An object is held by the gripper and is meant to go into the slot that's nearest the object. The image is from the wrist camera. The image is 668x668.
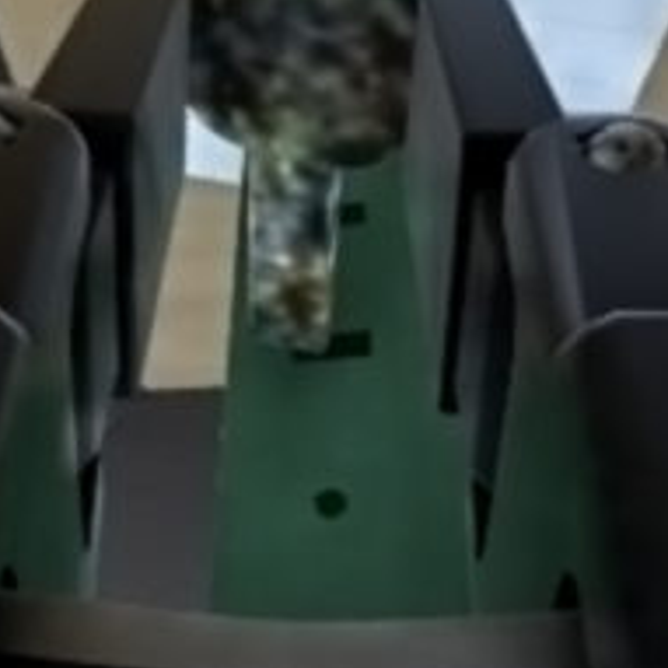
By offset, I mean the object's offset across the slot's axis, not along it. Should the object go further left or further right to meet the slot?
right
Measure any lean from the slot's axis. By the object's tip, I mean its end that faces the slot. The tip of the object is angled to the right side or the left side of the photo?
It is angled to the left side.
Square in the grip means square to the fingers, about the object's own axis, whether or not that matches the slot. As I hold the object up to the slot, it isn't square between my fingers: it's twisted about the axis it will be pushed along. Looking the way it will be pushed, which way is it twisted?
Clockwise
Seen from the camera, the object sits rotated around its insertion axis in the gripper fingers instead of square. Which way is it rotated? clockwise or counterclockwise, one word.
clockwise
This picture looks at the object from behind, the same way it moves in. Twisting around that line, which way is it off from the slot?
Clockwise.
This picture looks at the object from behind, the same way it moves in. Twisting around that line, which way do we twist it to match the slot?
Counterclockwise.
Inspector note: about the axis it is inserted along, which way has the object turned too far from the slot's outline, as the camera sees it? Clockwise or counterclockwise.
clockwise
